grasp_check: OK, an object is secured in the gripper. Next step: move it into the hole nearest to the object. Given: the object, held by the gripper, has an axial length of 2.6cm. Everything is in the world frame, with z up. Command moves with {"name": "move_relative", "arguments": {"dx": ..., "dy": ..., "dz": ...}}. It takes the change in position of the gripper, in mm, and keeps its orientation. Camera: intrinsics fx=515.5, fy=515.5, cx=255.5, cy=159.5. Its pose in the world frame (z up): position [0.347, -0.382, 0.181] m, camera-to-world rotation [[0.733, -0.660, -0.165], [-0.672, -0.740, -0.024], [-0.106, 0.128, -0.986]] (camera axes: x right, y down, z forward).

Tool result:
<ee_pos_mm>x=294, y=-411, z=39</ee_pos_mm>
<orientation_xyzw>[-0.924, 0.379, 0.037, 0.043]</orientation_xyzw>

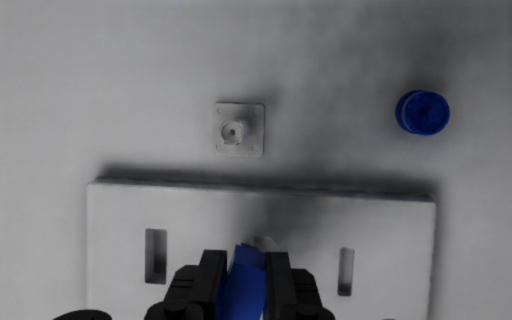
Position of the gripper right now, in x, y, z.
x=294, y=-411, z=39
